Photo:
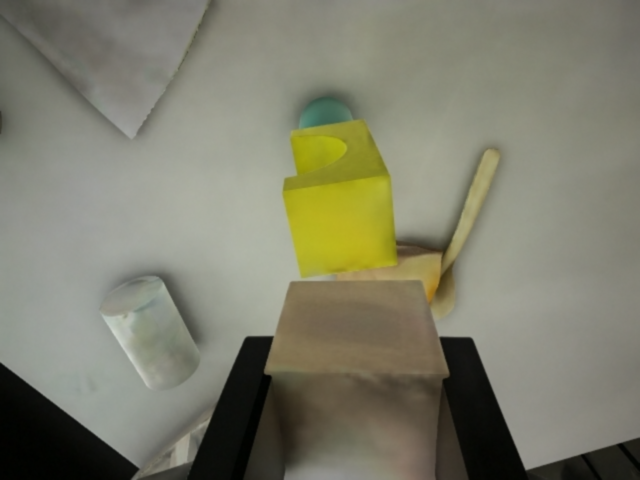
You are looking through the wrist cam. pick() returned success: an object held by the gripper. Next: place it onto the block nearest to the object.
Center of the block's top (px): [342, 230]
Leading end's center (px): [356, 333]
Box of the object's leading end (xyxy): [289, 278, 422, 382]
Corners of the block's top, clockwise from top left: [281, 191], [391, 174], [398, 266], [301, 279]
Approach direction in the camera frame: [-0.02, -0.50, 0.86]
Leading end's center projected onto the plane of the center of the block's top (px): [346, 257]
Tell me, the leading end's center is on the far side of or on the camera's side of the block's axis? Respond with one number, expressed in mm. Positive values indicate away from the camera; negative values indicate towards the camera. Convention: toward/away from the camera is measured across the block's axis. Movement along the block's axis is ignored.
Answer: +9.2
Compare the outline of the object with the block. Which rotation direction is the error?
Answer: Clockwise
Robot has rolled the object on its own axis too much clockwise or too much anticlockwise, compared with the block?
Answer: clockwise
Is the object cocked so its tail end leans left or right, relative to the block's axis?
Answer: Left
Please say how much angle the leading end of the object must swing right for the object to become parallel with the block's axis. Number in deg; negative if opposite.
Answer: -5
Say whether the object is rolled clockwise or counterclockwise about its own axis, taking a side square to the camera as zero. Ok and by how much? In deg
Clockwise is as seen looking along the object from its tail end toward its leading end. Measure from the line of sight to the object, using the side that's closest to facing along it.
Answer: Counterclockwise, 1°
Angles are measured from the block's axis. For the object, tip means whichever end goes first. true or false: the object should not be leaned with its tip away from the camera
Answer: true
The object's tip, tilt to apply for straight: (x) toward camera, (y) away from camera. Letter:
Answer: x
